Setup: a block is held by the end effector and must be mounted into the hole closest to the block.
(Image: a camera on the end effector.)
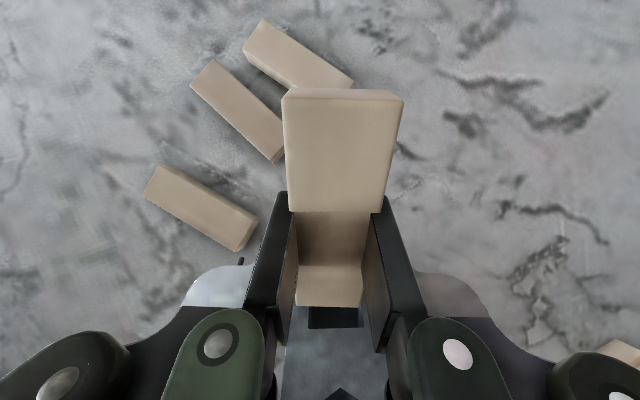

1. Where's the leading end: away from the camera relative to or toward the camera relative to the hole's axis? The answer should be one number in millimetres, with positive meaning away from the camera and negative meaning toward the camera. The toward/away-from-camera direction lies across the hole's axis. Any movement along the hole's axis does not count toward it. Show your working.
Leading end at (327, 290), hole at (335, 312)
Gap along the axis ≈ 23.1 mm
Pushed straight in, it lands at (329, 322)
Its miss has a component of 10.4 px toward the camera
Scale that way ≈ 2.02 px/mm
Offset = 10.4 / 2.02 = 5.1 mm
Answer: -5.1
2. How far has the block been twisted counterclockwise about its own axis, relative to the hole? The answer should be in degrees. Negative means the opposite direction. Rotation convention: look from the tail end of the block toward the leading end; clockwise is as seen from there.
-1
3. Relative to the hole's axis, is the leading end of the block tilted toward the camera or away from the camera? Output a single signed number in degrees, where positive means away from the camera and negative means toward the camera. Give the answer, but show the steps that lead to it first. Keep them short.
If it were straight, the block would be seen about 37° from end-on
It's seen about 33° from end-on
Its tail end leans 37 - 33 = 4° toward the camera, so its leading end points away from the camera
Answer: 4
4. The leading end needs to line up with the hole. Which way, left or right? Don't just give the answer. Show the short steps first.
Leading end at (327, 290), hole at (335, 312)
Gap along the axis ≈ 23.1 mm
Pushed straight in, it lands at (329, 322)
Its miss has a component of 6.5 px left
Scale that way ≈ 2.09 px/mm
Offset = 6.5 / 2.09 = 3.1 mm
Answer: right
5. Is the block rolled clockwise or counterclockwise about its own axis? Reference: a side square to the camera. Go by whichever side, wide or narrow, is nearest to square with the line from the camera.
counterclockwise
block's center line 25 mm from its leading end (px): (330, 248)
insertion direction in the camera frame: [0.05, 0.86, 0.51]
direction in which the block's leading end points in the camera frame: [-0.02, 0.82, 0.57]
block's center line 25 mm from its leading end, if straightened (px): (325, 245)
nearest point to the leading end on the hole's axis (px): (334, 280)
